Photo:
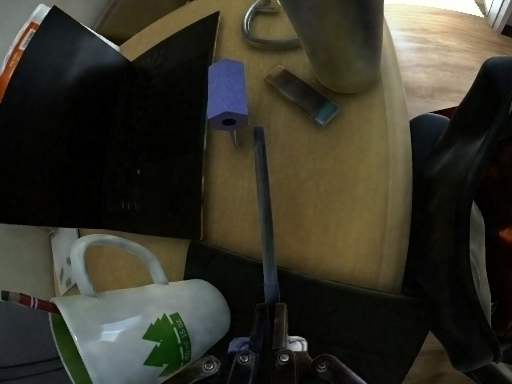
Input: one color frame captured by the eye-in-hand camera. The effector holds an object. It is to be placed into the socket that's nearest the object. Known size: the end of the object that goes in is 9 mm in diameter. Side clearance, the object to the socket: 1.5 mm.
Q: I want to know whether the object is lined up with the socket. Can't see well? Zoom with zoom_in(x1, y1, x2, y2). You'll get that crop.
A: zoom_in(210, 90, 320, 200)
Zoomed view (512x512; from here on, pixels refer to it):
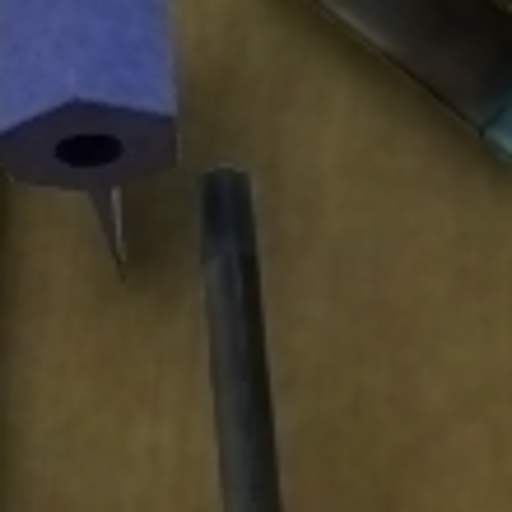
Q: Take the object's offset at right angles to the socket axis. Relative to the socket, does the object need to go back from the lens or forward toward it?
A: Back from the lens, 7.5 mm.
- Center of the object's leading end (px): (222, 176)
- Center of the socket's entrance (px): (88, 150)
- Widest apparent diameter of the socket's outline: 71 px
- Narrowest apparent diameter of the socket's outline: 33 px
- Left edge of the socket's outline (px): (53, 153)
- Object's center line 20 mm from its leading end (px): (232, 292)
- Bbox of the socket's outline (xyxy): [53, 133, 124, 166]
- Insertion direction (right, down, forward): [-0.09, -0.98, 0.18]
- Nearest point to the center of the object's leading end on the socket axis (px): (91, 206)
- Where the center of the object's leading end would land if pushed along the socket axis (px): (216, 119)
